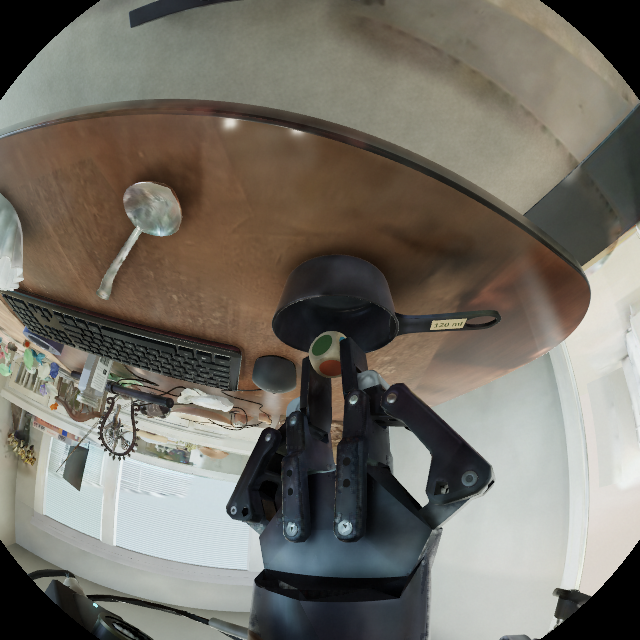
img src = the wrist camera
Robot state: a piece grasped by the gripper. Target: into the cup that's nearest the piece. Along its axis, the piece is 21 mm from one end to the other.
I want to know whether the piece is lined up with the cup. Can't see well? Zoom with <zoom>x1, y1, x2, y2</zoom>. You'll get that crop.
<zoom>220, 180, 450, 410</zoom>
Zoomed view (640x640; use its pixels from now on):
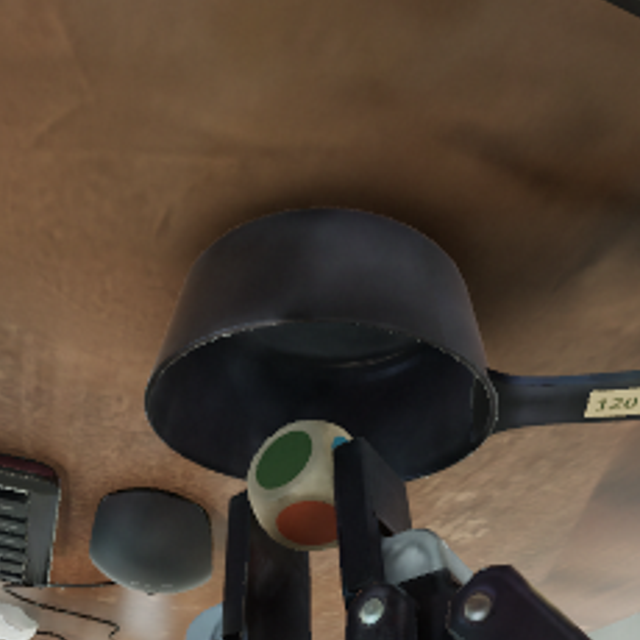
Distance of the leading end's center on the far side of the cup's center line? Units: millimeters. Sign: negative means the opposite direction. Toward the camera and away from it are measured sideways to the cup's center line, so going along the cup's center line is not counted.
-4
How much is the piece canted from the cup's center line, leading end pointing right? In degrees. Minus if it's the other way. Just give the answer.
-1
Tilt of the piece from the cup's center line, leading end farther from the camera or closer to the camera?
farther
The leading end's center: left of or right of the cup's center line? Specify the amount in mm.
1 mm left
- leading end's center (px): [311, 451]
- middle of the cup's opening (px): [319, 421]
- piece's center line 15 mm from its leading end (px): [311, 501]
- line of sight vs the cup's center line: 61 deg
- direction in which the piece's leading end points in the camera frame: [0.04, -0.65, 0.75]
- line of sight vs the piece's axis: 46 deg
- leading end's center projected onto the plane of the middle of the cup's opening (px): [313, 412]
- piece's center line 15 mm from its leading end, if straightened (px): [309, 512]
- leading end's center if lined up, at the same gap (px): [317, 459]
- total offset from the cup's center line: 4 mm
